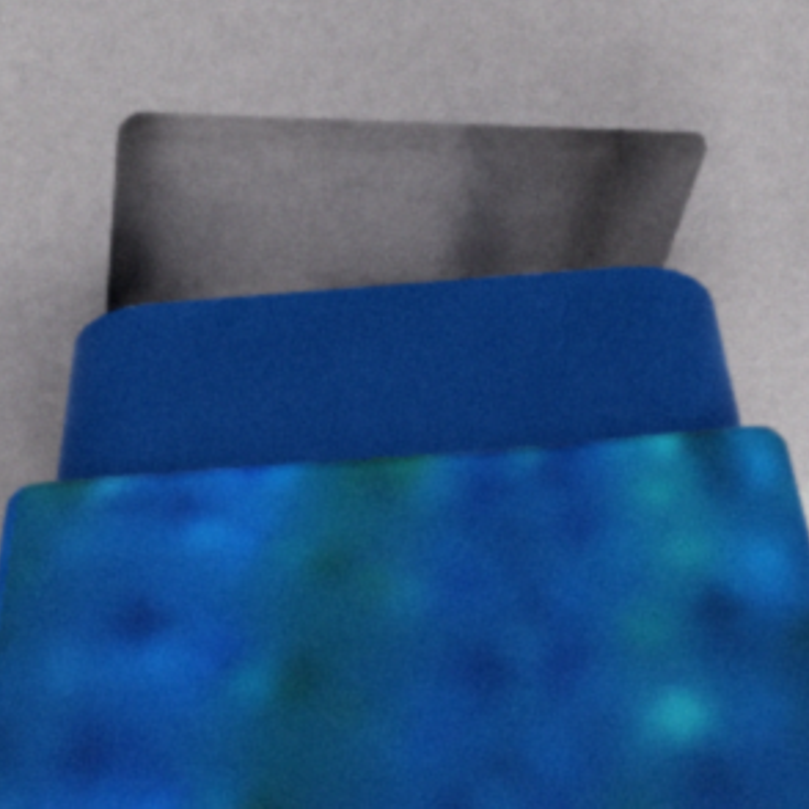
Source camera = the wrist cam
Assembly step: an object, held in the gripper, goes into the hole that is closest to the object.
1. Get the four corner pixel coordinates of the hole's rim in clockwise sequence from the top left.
(117, 107), (717, 133), (561, 525), (90, 558)

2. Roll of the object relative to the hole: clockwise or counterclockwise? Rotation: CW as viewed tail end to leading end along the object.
Counterclockwise

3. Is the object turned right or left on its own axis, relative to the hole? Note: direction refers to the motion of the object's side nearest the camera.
Left

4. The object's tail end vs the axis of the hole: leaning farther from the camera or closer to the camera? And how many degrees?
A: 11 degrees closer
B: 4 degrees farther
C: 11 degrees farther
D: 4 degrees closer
C

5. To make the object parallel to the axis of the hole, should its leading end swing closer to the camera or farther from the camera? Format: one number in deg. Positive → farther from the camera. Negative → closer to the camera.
11

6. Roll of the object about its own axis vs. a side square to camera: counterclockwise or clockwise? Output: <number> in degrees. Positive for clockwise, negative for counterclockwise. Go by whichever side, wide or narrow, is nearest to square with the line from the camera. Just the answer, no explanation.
-3

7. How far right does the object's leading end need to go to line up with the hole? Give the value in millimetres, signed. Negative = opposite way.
0.6

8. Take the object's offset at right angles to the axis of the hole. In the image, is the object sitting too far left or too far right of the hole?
Left

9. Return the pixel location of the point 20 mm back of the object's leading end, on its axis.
(419, 630)

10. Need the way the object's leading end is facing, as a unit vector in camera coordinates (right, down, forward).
[-0.06, -0.81, 0.58]

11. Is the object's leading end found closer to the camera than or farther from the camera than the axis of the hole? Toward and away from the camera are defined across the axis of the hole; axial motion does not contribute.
Farther

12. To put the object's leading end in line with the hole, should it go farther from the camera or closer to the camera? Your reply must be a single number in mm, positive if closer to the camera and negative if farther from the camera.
1.2

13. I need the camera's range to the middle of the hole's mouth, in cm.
14.1 cm

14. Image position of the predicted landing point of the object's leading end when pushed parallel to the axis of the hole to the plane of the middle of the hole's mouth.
(382, 367)

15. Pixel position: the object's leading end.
(410, 448)

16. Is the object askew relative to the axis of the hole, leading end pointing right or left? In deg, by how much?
14 degrees right

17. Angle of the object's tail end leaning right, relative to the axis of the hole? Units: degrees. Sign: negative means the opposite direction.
-14

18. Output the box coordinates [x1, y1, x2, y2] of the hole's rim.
[90, 107, 717, 558]

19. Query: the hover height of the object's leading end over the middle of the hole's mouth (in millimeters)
12.6
